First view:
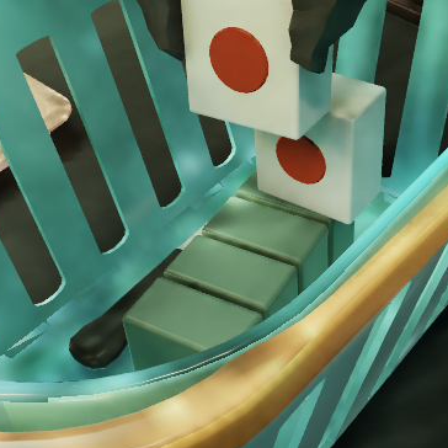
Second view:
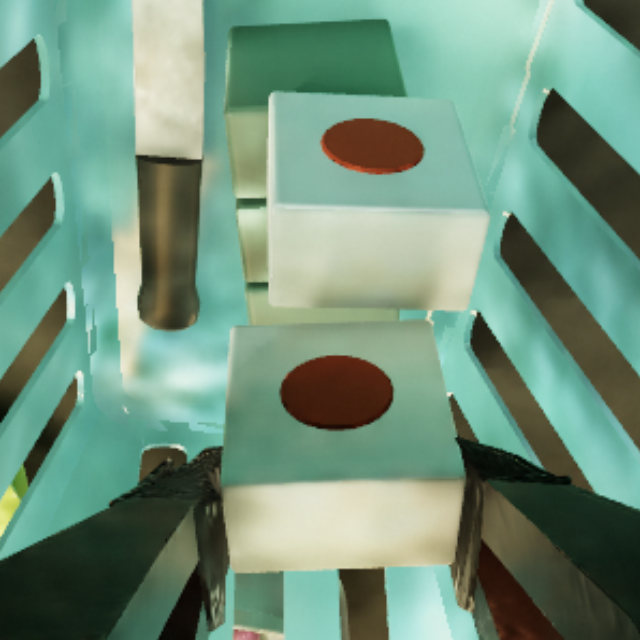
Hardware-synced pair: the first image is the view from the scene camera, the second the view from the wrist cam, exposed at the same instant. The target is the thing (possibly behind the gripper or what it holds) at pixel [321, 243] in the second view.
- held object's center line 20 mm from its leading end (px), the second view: [336, 440]
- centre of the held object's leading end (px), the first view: [259, 111]
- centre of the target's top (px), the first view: [264, 226]
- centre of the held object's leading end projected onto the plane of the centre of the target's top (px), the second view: [320, 235]
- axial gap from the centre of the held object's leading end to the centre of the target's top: 41 mm

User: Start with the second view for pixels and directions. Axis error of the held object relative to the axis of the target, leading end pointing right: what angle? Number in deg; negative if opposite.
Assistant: 0.3

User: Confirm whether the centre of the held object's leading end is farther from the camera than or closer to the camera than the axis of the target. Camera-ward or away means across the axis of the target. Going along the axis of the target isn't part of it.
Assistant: closer

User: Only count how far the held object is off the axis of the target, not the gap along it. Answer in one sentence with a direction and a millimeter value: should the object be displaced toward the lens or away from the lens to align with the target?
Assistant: It should be displaced 2 mm away from the lens.

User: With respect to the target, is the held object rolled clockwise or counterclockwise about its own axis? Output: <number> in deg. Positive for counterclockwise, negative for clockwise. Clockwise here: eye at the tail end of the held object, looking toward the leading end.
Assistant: -1.2

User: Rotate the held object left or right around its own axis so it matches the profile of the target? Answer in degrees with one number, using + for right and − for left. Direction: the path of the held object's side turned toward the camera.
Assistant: -1.2
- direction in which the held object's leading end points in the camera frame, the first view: [0.03, 0.79, 0.61]
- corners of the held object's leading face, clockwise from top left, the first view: [188, 112], [226, 84], [332, 110], [298, 142]
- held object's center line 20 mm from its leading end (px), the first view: [258, 44]

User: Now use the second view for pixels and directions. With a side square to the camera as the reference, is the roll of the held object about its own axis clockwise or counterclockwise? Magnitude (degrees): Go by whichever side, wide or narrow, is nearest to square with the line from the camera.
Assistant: 3.2° clockwise
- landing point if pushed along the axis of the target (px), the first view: [266, 222]
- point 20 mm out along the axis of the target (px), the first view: [260, 174]
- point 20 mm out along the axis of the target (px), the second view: [326, 302]

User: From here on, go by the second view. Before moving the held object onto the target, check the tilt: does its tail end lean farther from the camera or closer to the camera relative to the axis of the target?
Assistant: closer
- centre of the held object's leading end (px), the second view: [331, 365]
